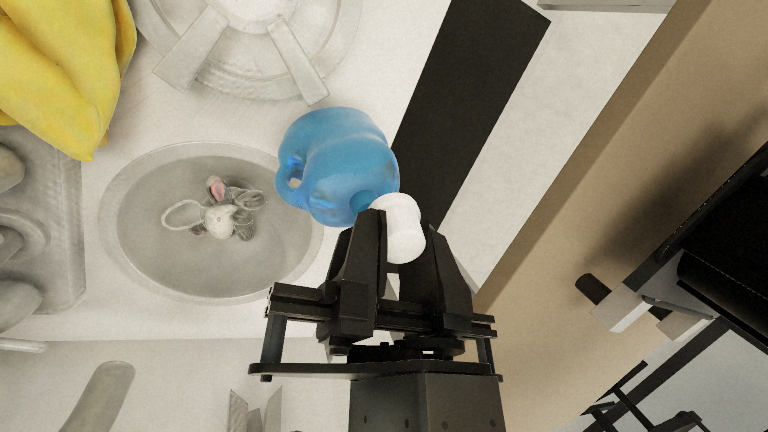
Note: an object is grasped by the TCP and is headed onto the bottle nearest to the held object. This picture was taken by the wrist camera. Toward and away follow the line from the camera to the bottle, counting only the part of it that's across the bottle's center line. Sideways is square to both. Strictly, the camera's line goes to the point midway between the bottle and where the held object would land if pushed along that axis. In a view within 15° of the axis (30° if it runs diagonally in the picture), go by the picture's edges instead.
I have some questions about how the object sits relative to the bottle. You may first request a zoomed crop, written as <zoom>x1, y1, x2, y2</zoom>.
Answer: <zoom>340, 170, 450, 280</zoom>
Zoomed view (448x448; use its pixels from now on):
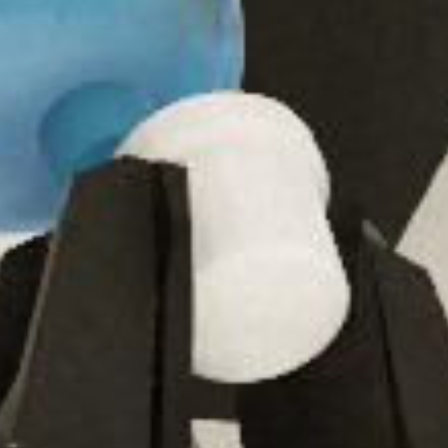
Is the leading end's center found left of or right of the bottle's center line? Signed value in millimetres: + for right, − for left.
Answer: 9.4
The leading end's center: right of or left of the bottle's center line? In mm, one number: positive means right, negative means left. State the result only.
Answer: 9.4
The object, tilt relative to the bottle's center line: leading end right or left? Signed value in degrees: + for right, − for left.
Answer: 8.7
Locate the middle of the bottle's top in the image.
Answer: (124, 187)
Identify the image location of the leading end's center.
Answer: (211, 178)
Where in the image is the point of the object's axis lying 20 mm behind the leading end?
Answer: (250, 297)
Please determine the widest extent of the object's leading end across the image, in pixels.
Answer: 217 px
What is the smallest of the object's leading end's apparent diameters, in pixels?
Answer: 162 px
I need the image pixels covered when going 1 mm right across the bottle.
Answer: 8.5
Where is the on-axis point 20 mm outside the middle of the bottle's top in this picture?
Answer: (177, 290)
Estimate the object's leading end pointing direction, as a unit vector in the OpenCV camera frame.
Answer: [-0.19, -0.63, 0.75]
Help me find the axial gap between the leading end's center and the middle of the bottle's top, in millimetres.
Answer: 2.3 mm
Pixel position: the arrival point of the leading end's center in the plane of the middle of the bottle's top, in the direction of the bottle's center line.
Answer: (204, 168)
